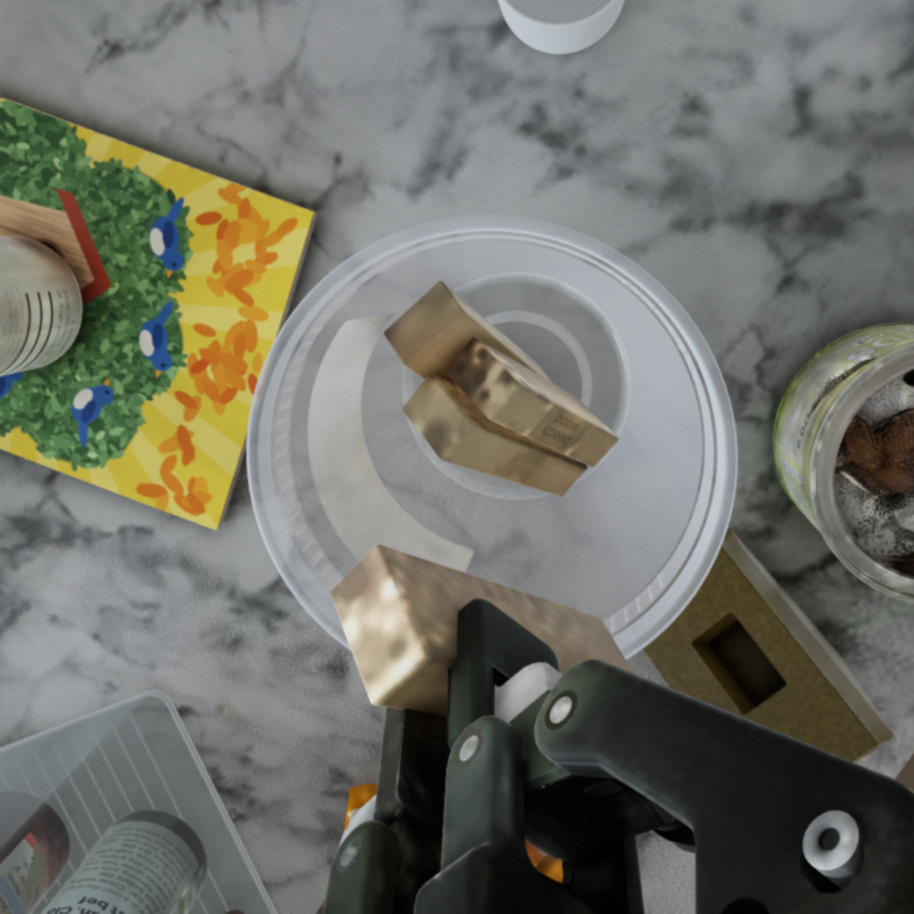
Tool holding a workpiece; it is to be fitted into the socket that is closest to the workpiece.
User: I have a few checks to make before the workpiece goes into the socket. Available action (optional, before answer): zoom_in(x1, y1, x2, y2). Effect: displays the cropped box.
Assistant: zoom_in(344, 344, 914, 914)
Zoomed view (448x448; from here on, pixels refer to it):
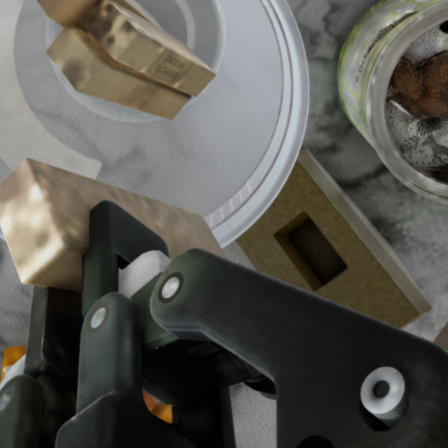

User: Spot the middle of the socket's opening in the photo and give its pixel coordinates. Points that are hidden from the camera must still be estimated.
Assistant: [309, 250]

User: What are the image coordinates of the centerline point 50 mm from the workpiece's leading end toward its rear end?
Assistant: [93, 235]

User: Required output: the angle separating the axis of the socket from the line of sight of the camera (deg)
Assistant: 16°

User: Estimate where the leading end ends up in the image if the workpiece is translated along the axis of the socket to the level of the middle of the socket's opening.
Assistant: [309, 257]

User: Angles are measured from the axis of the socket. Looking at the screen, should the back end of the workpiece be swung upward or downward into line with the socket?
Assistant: downward

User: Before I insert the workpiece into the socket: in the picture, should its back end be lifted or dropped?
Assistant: Dropped

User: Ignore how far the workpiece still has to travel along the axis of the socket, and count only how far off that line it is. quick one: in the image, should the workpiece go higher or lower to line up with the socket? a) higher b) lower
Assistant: a

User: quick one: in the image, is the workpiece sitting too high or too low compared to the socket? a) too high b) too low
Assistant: b

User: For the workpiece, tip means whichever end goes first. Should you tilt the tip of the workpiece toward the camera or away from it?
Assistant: away
